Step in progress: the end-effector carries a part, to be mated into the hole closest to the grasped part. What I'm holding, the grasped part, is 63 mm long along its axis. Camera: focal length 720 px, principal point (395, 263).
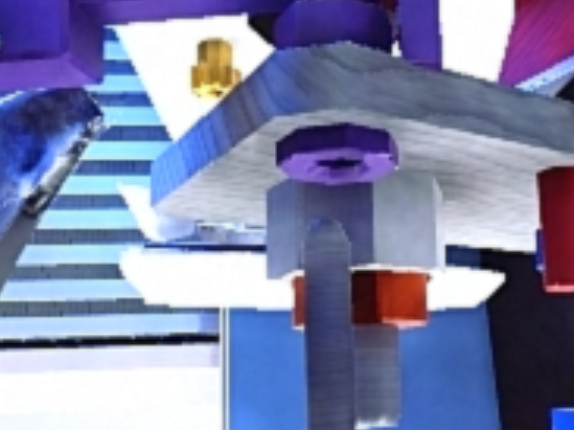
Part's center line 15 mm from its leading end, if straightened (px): (327, 320)
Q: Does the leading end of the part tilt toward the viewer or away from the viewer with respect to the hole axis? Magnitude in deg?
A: 0°
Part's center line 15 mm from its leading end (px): (328, 320)
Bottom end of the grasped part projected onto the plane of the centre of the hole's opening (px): (323, 159)
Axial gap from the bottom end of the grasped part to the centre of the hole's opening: 9.3 mm
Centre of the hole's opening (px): (338, 168)
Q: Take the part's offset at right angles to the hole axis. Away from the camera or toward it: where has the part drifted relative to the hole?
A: Toward it
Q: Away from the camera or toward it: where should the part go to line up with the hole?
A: Away from it
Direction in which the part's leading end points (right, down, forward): [-0.05, -0.99, 0.15]
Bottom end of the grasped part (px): (325, 219)
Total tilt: 1°
